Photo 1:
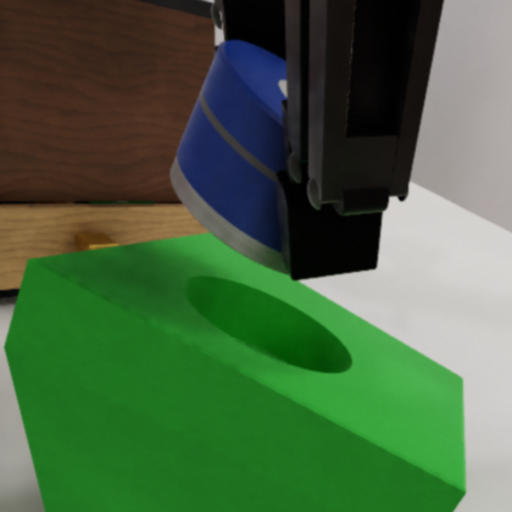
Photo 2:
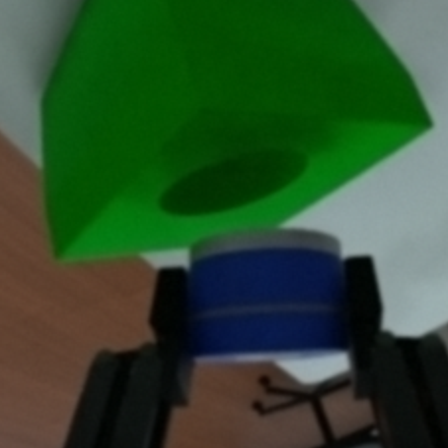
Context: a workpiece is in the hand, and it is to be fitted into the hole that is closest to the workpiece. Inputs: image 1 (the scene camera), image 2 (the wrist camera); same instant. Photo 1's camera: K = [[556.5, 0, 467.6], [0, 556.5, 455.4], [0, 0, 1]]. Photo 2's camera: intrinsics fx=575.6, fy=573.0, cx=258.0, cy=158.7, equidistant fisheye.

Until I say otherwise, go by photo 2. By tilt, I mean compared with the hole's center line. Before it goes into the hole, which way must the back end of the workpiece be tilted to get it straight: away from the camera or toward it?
The back end must be tilted 3.0° away from the camera.
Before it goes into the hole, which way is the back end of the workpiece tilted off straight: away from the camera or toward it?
The back end is tilted 3.0° toward the camera.
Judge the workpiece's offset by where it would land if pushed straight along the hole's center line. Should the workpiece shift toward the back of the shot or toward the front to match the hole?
Toward the back
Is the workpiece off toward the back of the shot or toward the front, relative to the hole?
Toward the front
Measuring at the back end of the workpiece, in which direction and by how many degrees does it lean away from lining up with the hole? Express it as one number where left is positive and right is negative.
+14.7°
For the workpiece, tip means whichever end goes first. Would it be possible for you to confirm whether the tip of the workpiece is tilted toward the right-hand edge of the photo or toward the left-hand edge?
It is tilted toward the right-hand edge.
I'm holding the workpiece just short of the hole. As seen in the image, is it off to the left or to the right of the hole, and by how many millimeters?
To the right, 3 mm
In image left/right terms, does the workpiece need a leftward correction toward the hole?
Yes
